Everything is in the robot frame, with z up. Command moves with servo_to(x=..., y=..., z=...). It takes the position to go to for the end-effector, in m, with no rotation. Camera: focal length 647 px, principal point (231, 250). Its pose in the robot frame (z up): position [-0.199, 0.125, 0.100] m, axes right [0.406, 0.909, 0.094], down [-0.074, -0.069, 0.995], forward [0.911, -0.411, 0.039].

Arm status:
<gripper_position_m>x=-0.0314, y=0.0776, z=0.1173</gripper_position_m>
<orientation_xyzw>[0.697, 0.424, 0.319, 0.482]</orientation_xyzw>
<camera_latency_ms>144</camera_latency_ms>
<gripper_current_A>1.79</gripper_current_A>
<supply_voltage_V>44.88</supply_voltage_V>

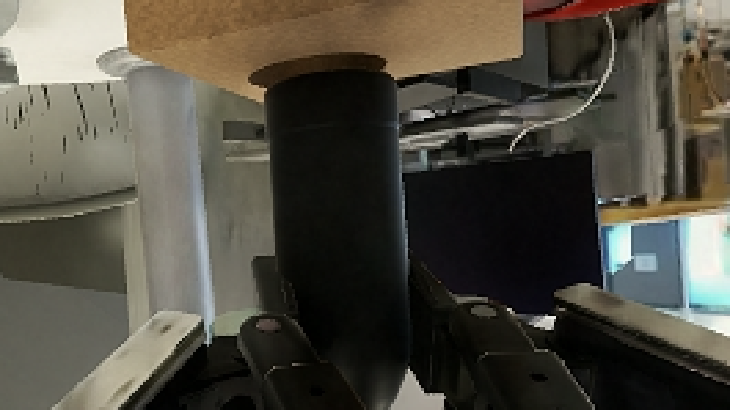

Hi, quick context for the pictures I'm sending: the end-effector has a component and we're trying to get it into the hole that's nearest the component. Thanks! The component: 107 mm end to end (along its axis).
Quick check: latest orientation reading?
[0.697, 0.424, 0.319, 0.482]
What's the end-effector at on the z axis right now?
0.1173 m
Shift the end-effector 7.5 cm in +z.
servo_to(x=-0.0314, y=0.0776, z=0.1923)
